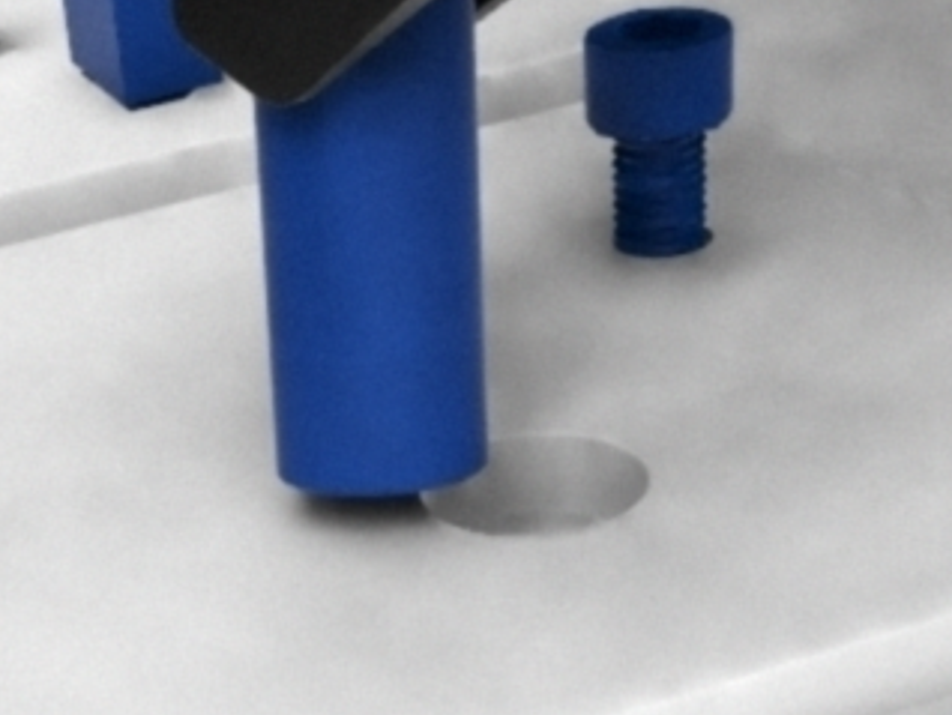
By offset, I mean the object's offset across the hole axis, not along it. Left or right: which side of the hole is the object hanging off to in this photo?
left
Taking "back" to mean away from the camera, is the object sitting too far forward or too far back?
too far forward
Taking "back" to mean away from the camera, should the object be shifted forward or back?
back
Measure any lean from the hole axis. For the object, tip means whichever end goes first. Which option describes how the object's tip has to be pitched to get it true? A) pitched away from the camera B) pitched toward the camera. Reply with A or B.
A
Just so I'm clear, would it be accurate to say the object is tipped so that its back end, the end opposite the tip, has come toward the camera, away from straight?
No
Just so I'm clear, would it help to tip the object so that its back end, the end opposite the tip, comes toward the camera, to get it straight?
Yes
